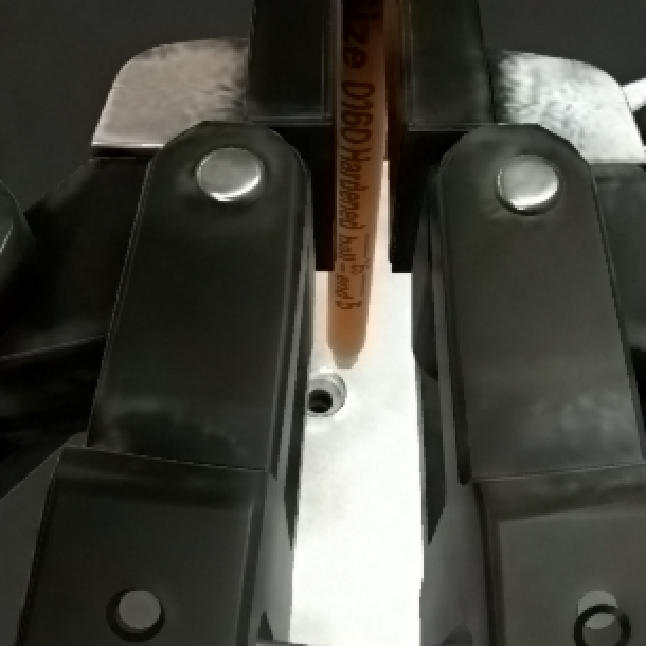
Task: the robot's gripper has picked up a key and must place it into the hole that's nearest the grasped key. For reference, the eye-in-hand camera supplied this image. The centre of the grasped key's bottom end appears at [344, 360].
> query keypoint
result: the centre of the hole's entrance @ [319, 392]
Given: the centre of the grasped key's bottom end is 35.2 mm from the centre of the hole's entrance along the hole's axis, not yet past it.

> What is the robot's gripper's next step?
Shift the key 5.0 mm left and 4.5 mm to the far side. Then guide it straight in.

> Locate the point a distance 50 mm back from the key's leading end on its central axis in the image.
[350, 248]

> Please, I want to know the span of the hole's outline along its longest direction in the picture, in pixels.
49 px

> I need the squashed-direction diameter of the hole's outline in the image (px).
45 px

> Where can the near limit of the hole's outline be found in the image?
[317, 415]

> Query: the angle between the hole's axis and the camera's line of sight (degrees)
19 degrees

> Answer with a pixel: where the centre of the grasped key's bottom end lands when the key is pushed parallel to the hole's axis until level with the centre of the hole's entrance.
[339, 411]

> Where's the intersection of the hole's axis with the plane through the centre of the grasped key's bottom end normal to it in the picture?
[322, 339]
